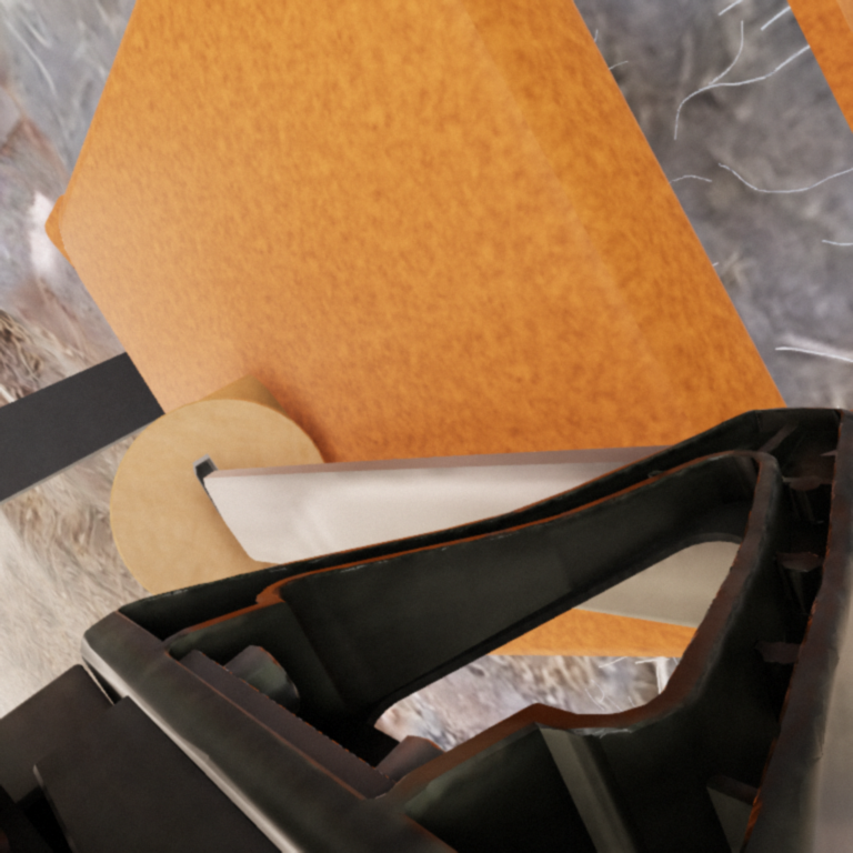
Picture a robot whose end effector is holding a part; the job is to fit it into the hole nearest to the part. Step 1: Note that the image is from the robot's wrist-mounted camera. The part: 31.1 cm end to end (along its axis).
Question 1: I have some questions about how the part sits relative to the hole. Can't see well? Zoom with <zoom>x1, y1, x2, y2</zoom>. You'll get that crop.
<zoom>100, 290, 540, 730</zoom>
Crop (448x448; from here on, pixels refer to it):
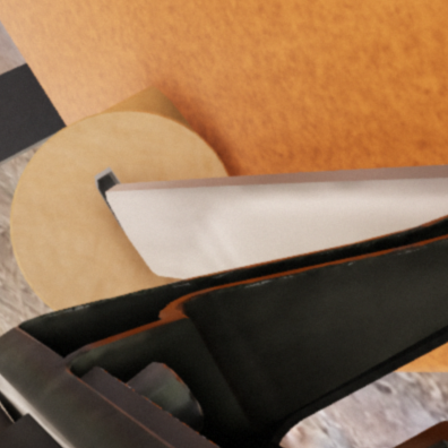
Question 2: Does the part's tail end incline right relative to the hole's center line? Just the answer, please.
Yes
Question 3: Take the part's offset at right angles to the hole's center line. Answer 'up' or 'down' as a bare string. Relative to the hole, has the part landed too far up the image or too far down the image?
down
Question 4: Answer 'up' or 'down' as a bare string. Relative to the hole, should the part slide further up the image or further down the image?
up
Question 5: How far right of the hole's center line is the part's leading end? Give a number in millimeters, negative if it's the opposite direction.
0
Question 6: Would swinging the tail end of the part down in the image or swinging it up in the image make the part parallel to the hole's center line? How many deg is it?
Up, 1.2 degrees
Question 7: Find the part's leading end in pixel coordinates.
(135,232)
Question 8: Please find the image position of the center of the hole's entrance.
(130,219)
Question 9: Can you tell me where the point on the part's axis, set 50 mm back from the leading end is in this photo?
(234,238)
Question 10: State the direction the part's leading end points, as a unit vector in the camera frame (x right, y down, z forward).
[-0.65, 0.06, 0.76]
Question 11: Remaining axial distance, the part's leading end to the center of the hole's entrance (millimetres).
Can't tell exactly from nearly end-on: roughly 0 to 22 mm. A look from the side would help.
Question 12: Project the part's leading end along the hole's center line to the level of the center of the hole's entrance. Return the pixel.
(129,231)
